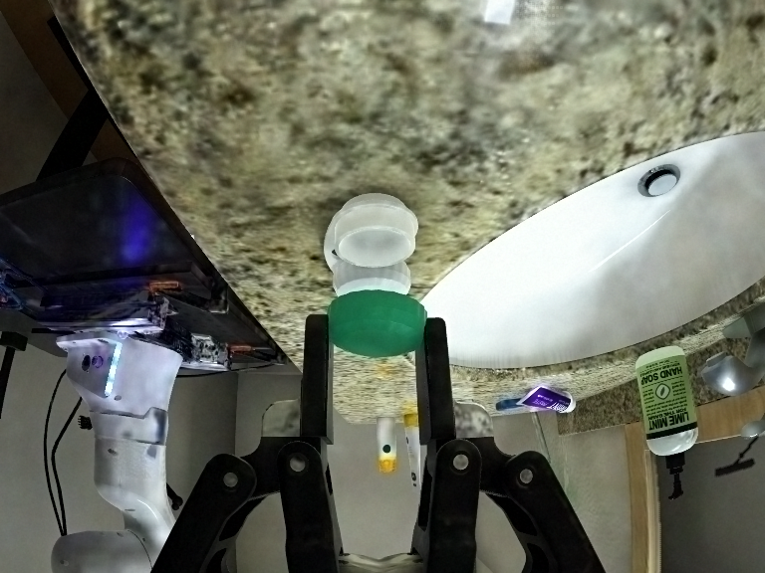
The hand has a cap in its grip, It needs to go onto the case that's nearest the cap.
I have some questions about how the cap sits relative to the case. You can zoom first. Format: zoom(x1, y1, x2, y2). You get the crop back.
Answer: zoom(270, 160, 470, 360)
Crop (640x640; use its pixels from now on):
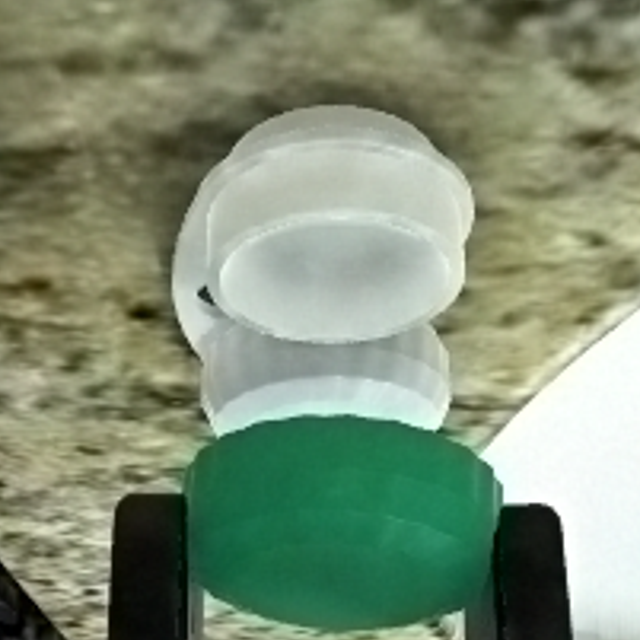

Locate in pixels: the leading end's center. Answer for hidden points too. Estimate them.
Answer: (343, 494)

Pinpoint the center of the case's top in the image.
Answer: (335, 283)

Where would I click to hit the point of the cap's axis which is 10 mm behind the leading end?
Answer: (338, 587)

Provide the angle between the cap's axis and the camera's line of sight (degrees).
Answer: 63

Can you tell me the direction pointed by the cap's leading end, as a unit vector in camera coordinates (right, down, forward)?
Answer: [0.04, -0.85, 0.52]

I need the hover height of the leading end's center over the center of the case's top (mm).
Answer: 21.9

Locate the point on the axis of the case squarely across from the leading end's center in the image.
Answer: (341, 479)

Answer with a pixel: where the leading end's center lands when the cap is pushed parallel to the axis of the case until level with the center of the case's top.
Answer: (337, 302)

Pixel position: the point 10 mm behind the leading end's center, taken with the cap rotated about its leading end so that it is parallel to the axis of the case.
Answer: (346, 591)

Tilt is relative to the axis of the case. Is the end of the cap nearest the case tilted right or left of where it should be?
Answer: right

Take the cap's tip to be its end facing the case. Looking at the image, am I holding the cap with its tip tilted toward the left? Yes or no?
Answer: No

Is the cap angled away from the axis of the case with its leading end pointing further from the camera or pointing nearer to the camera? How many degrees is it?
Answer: 6 deg further

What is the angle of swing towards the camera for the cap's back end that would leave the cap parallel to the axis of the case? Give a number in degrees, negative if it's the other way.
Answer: -6

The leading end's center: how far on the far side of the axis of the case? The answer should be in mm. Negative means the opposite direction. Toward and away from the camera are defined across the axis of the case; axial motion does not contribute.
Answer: 4.1

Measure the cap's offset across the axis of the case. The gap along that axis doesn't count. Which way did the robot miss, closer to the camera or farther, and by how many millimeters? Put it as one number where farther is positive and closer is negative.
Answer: +4.1 mm

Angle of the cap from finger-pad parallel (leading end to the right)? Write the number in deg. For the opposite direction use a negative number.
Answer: 4
